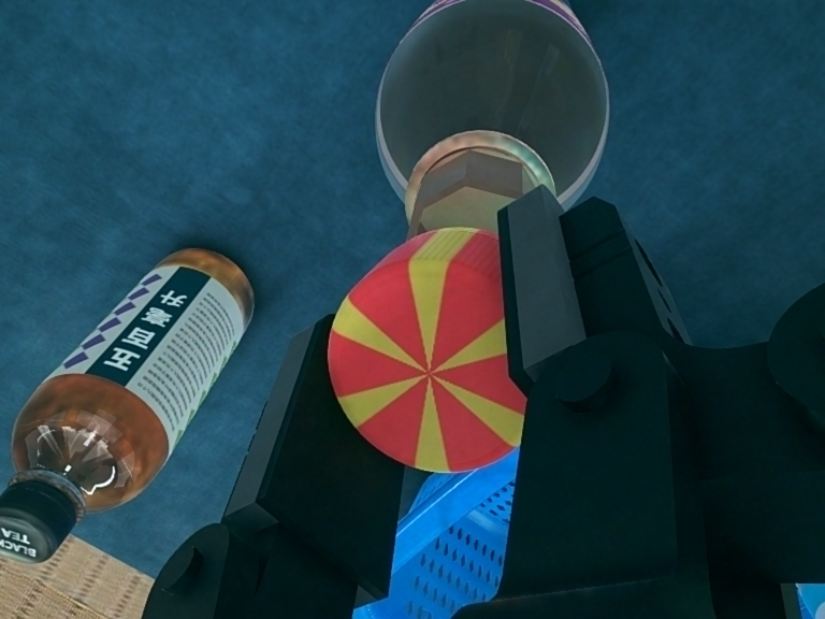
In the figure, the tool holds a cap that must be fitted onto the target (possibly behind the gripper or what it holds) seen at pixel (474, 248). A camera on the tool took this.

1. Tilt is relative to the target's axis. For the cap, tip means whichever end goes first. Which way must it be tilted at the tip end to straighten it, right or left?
left
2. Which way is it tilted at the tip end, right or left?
right
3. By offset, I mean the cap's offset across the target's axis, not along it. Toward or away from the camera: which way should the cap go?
Toward the camera
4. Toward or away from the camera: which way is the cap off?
Away from the camera
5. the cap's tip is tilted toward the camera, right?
no
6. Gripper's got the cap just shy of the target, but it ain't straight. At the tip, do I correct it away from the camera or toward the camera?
Toward
